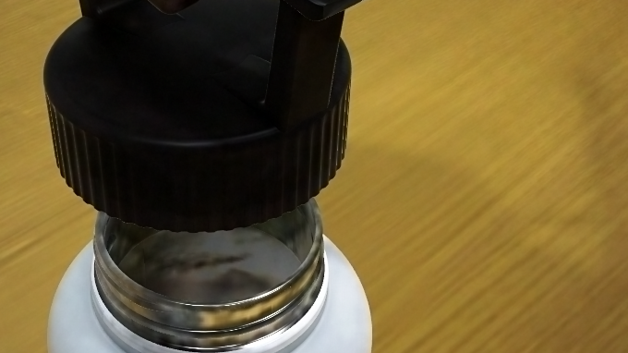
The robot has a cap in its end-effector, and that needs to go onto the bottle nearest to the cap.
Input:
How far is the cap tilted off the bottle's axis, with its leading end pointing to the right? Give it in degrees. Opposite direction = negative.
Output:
2.0
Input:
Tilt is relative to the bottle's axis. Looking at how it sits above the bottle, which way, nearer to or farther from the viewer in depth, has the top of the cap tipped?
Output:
Away from the viewer
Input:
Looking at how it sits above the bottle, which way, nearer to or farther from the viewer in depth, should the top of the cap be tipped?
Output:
Toward the viewer
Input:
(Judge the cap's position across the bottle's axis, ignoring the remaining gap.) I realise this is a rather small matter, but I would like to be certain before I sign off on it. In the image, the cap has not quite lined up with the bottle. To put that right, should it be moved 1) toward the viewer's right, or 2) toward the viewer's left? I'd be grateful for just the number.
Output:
1
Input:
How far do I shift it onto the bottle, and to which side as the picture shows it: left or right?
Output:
2.1 mm to the right
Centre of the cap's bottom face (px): [201, 139]
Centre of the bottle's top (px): [210, 220]
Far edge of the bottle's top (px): [210, 146]
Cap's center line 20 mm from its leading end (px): [198, 67]
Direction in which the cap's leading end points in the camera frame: [-0.01, 0.79, 0.61]
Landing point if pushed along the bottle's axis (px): [202, 227]
